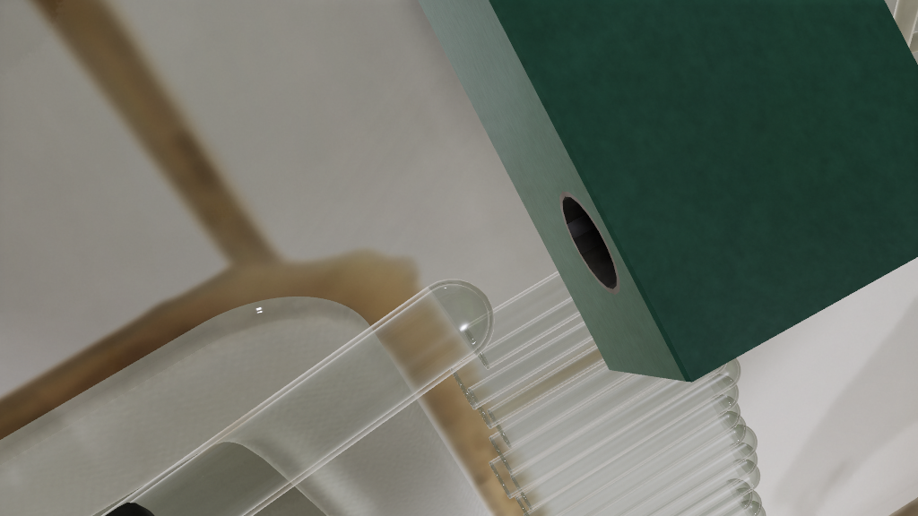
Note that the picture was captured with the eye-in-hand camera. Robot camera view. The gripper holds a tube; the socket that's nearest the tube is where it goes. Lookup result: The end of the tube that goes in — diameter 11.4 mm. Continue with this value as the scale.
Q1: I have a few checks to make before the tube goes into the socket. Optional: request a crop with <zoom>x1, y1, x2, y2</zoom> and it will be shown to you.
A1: <zoom>110, 0, 620, 510</zoom>
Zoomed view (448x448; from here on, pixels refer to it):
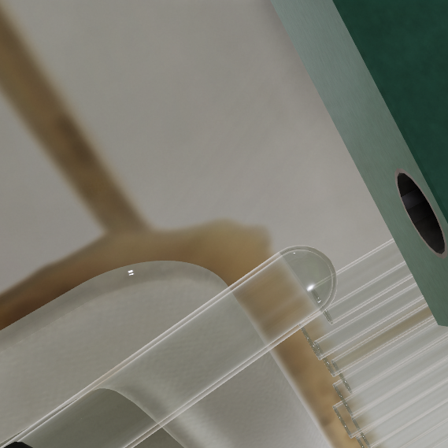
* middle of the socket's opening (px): (420, 213)
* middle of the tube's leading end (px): (330, 260)
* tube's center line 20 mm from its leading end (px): (222, 337)
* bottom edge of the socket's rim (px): (442, 254)
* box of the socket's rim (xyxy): [397, 172, 444, 254]
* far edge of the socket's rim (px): (410, 218)
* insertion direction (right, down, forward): [0.88, -0.45, 0.14]

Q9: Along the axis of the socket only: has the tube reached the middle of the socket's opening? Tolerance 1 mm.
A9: no
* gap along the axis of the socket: 15 mm
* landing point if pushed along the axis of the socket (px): (416, 216)

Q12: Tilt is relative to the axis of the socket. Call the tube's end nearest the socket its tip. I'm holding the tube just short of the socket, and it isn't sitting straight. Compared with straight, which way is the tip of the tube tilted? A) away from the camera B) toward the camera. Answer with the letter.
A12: B

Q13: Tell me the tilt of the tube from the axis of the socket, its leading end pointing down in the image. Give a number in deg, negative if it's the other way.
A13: -8

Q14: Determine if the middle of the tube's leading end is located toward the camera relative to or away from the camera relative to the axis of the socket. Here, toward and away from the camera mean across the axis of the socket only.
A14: away

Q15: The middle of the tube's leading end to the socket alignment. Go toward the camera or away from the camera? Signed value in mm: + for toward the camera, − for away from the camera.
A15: 3
